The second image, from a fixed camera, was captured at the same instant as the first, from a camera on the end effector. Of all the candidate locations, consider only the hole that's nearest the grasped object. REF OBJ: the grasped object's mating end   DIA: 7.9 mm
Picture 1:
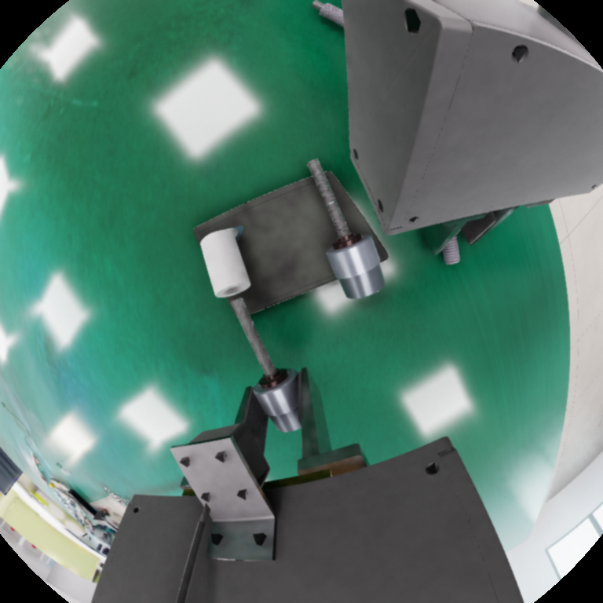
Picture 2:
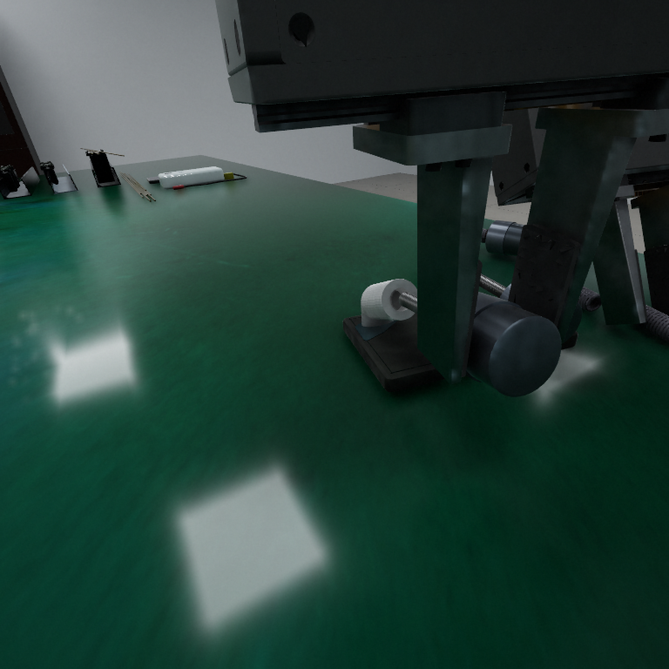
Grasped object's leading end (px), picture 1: [236, 299]
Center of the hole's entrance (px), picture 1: [233, 290]
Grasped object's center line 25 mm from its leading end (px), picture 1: [252, 335]
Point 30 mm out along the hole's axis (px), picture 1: [248, 335]
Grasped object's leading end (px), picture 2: [405, 299]
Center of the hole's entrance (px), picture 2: [400, 299]
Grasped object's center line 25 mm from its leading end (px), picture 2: [427, 310]
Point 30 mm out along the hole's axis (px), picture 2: [425, 297]
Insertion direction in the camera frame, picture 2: [-0.24, -0.05, 0.97]
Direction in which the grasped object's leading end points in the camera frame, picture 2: [-0.28, -0.30, 0.91]
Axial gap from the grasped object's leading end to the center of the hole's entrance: 6.1 mm
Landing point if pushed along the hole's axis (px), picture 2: [400, 299]
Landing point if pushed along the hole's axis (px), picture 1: [233, 290]

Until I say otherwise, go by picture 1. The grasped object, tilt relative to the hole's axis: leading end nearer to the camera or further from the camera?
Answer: Nearer

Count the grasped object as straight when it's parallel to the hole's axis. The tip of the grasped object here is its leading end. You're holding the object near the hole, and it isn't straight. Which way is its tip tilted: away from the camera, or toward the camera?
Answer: toward

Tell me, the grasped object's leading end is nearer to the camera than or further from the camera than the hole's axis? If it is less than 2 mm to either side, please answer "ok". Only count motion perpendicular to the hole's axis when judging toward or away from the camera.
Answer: ok
